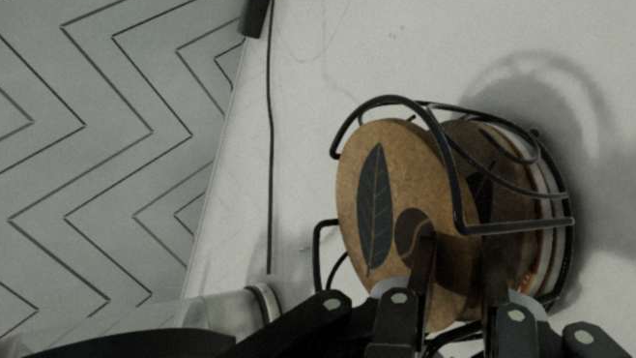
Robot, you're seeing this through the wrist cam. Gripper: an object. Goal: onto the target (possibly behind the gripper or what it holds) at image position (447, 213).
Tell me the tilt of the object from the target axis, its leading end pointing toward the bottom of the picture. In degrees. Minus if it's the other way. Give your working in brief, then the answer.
Leading end at [403, 217]
10 mm back along its center line: [387, 224]
If it were straight, that would be at [386, 218]
The difference has a component of 6.4 px toward the bottom of the picture
At about 2.26 px/mm, that's 6.4 / 2.26 = 2.8 mm
Its back end leans asin(2.8 / 10) = 16° that way, so its leading end points toward the top of the picture
So: -16
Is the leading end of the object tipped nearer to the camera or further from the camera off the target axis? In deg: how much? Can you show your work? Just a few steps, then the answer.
Leading end at [403, 217]
10 mm back along its center line: [387, 224]
If it were straight, that would be at [386, 218]
The difference has a component of 0.3 px nearer to the camera
At about 1.21 px/mm, that's 0.3 / 1.21 = 0.2 mm
Its back end leans asin(0.2 / 10) = 1° that way, so its leading end points further from the camera
So: Further, 1 degree
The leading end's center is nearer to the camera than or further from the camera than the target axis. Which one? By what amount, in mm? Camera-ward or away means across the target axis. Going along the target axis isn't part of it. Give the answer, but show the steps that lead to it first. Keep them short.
Leading end at [403, 217], target at [447, 213]
Gap along the axis ≈ 26.1 mm
Pushed straight on, it lands at [442, 215]
Its miss has a component of 5.3 px further from the camera
Scale that way ≈ 1.28 px/mm
Offset = 5.3 / 1.28 = 4.1 mm
So: Further, 4.1 mm
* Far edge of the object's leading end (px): [350, 220]
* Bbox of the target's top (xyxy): [393, 119, 525, 320]
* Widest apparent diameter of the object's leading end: 214 px
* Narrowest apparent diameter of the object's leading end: 124 px
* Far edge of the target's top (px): [392, 215]
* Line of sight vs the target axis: 47 degrees
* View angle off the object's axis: 54 degrees
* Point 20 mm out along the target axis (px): [418, 214]
